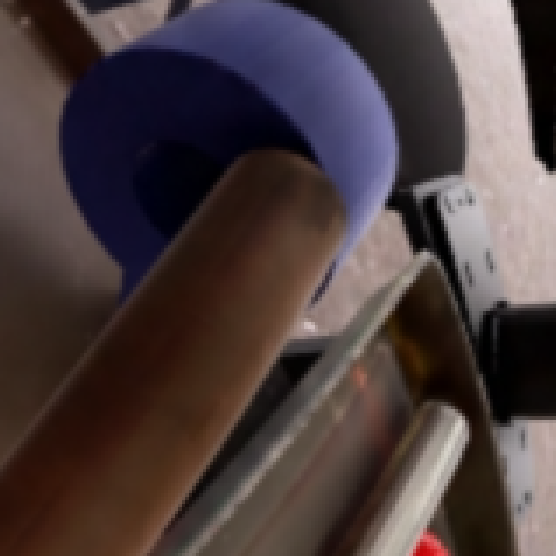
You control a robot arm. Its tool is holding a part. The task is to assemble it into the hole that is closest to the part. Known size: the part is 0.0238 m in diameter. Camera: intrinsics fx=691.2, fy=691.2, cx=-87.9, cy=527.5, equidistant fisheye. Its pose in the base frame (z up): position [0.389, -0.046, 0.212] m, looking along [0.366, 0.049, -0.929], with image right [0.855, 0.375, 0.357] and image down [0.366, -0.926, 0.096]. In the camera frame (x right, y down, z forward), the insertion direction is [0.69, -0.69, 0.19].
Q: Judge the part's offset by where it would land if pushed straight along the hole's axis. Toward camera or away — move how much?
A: 21.0 mm away from the camera.

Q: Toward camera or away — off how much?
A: 21.0 mm toward the camera.

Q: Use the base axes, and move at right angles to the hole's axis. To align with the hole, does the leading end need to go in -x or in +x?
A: -x

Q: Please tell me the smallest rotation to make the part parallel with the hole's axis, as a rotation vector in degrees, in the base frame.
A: [2, -1, -4]

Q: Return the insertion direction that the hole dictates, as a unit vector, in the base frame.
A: [0.41, 0.91, 0.00]

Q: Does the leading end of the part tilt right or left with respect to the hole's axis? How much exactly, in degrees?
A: left, 4.8 degrees

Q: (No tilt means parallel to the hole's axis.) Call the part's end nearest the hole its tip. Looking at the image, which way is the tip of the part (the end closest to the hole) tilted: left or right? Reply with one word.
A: left

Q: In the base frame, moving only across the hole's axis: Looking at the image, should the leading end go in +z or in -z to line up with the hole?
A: -z

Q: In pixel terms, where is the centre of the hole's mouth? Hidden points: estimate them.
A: x=186, y=199

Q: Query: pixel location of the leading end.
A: x=288, y=203

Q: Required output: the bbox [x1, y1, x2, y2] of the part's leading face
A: [228, 145, 349, 258]

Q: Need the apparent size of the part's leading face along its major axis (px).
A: 134 px

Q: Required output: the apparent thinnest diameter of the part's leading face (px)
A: 98 px

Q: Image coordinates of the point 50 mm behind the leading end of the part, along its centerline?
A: x=163, y=386

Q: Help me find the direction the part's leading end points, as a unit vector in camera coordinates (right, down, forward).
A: [0.63, -0.75, 0.21]

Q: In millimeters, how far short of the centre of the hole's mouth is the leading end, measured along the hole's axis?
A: 3.2 mm

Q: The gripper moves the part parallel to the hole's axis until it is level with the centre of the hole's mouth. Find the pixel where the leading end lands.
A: x=294, y=196
